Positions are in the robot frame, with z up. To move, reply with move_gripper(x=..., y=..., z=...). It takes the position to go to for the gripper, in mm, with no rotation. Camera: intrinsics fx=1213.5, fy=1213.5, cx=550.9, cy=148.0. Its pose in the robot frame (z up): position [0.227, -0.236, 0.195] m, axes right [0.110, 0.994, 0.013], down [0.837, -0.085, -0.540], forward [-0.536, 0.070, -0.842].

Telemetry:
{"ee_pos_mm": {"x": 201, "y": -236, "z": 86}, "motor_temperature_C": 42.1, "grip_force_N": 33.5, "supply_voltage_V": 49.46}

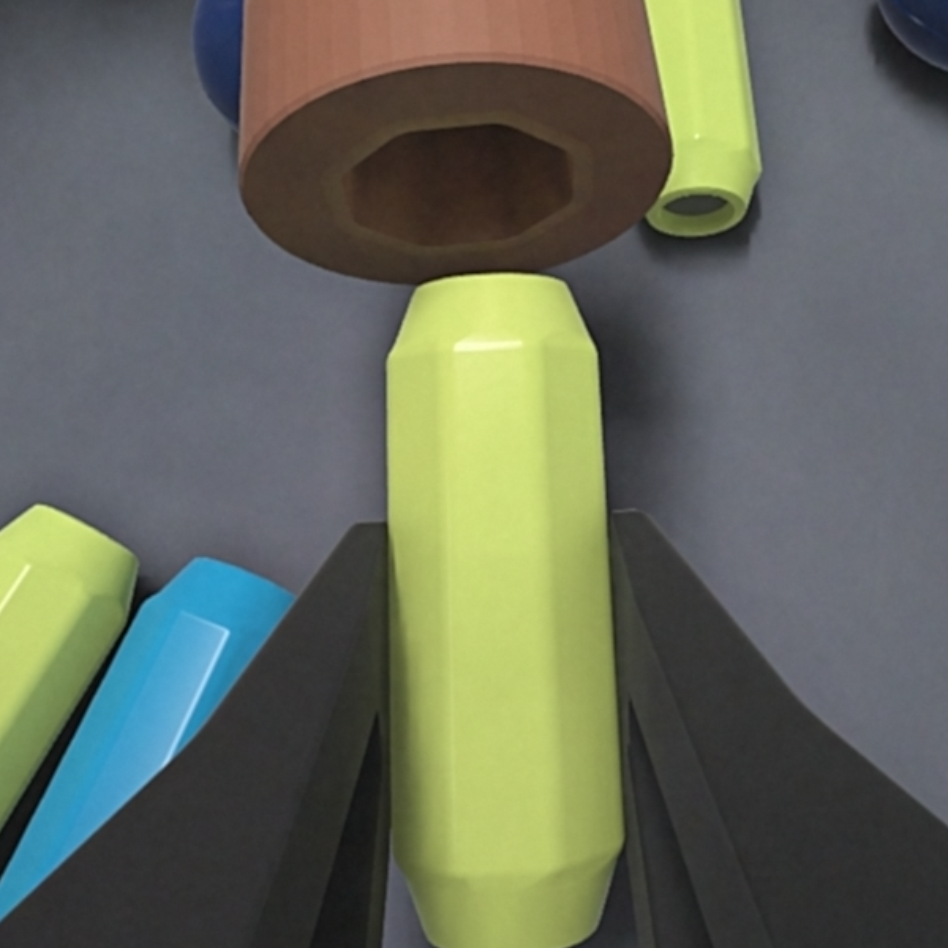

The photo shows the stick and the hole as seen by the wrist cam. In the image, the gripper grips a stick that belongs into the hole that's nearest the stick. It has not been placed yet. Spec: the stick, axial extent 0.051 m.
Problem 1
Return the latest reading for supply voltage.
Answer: 49.46 V
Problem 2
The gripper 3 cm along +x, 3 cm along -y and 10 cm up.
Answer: move_gripper(x=231, y=-266, z=186)
